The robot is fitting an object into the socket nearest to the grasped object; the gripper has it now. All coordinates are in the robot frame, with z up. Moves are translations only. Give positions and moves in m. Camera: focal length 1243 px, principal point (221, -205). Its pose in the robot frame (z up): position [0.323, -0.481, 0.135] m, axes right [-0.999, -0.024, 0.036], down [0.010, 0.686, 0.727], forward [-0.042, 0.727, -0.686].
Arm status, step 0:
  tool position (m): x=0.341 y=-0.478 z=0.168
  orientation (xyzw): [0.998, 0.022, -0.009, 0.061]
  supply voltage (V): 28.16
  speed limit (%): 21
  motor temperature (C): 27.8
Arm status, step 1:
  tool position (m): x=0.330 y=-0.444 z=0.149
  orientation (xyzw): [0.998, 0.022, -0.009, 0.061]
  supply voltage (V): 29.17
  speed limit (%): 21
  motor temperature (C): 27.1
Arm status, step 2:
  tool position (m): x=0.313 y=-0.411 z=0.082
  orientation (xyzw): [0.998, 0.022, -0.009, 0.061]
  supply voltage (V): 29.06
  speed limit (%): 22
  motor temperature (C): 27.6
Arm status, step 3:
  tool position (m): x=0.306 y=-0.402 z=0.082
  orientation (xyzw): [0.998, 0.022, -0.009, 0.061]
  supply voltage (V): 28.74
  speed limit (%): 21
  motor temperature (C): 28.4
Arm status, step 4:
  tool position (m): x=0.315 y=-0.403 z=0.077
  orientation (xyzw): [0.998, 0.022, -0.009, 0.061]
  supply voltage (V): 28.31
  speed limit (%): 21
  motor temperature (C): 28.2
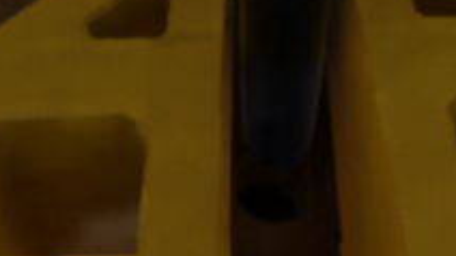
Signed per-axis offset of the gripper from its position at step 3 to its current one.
x=0.009 y=-0.001 z=-0.005

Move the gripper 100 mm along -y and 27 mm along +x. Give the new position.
x=0.342 y=-0.503 z=0.077
